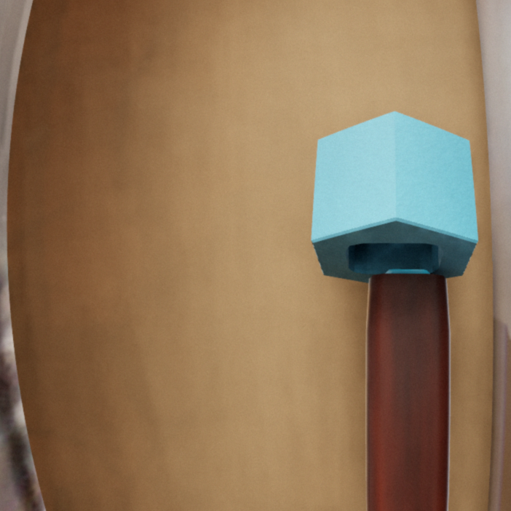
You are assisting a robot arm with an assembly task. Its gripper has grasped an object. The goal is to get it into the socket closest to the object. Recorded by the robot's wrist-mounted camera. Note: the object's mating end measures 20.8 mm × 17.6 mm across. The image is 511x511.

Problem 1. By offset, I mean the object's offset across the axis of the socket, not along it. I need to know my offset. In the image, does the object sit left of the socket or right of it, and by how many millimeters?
Right of it, 3 mm
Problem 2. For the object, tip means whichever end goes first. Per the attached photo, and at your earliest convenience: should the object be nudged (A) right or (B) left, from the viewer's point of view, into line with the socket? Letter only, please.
B
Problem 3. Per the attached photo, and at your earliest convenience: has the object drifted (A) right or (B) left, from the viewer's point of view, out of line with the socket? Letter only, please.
A
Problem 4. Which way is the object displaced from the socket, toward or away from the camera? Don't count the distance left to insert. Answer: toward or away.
away
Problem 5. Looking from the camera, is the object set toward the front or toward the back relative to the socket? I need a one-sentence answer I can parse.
It is set toward the back.
